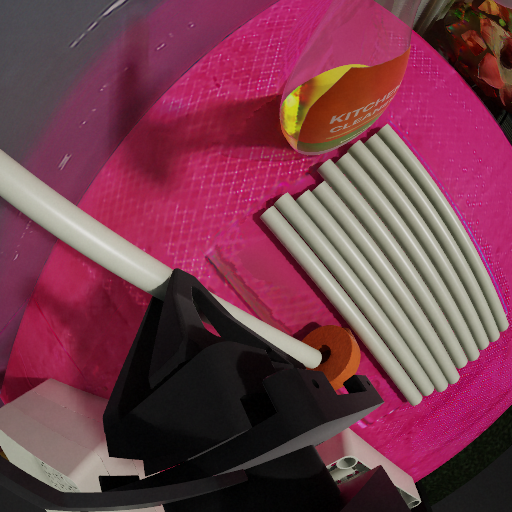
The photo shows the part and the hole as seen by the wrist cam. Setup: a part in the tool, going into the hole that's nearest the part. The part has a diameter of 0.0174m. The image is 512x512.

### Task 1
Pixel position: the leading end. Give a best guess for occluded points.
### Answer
(312, 358)
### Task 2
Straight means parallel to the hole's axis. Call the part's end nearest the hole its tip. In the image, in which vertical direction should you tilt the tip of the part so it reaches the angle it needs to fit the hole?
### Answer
Down
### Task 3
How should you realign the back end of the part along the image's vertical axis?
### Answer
Tilt it up
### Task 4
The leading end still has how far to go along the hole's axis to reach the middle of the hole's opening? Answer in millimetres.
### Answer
9.3 mm
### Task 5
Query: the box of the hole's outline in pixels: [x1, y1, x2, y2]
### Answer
[311, 344, 330, 364]
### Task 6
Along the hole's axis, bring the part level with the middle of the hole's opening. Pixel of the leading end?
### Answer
(318, 362)
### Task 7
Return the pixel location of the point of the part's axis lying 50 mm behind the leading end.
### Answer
(277, 342)
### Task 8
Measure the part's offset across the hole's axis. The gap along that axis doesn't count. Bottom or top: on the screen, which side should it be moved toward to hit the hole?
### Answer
top
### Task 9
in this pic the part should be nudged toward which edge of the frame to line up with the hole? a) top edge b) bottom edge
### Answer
a
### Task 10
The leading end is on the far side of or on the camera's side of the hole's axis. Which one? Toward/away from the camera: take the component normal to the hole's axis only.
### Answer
camera's side
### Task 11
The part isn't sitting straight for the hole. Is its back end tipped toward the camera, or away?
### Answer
Toward
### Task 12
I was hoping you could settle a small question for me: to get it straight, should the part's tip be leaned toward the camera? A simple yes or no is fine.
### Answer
Yes
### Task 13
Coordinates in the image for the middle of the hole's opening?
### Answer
(321, 354)
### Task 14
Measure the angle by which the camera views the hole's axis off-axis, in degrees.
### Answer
39 degrees
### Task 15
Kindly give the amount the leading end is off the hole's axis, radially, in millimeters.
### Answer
8.4 mm
